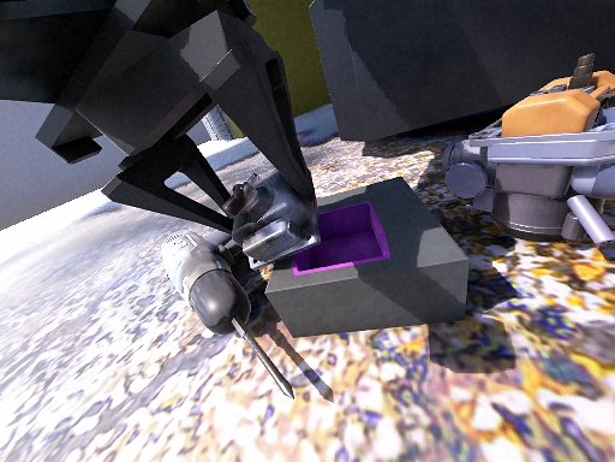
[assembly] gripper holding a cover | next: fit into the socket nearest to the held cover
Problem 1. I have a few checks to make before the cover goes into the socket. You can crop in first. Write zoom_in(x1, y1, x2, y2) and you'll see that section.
zoom_in(150, 90, 490, 430)
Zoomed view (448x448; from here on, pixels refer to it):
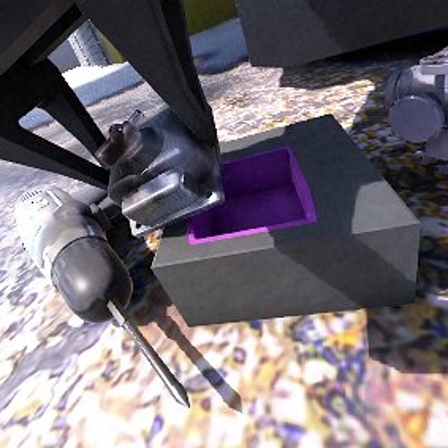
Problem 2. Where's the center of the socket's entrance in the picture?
(243, 188)
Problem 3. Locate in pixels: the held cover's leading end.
(175, 171)
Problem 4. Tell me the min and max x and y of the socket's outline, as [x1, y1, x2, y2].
[183, 147, 313, 242]
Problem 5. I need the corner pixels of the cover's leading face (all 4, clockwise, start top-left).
(140, 150), (215, 107), (229, 202), (131, 242)
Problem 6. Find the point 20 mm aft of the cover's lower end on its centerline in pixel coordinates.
(151, 150)
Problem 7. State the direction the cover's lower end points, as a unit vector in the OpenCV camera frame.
[0.54, 0.47, 0.70]
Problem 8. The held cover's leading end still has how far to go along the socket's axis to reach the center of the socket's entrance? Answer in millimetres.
20.2 mm
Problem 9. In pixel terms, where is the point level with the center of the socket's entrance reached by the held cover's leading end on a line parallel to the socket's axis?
(188, 199)
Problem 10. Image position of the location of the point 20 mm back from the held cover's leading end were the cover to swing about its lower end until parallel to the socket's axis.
(161, 139)
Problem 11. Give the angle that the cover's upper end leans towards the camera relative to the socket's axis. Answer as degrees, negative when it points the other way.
18
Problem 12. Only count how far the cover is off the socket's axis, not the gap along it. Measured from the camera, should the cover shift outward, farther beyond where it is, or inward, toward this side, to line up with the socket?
Inward
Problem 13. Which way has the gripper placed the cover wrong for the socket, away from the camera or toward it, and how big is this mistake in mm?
Away from the camera, 10.4 mm.
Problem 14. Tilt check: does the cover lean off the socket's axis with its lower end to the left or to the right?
Right
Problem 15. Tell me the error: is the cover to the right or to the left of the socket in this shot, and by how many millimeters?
To the left, 31.7 millimeters
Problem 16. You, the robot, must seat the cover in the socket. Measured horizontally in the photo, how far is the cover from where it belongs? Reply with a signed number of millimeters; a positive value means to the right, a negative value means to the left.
-31.7 mm
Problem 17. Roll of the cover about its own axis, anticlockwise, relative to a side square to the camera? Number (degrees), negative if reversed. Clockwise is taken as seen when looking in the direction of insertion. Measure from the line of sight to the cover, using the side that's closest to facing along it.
-36
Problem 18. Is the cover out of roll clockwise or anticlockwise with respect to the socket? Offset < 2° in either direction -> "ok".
ok
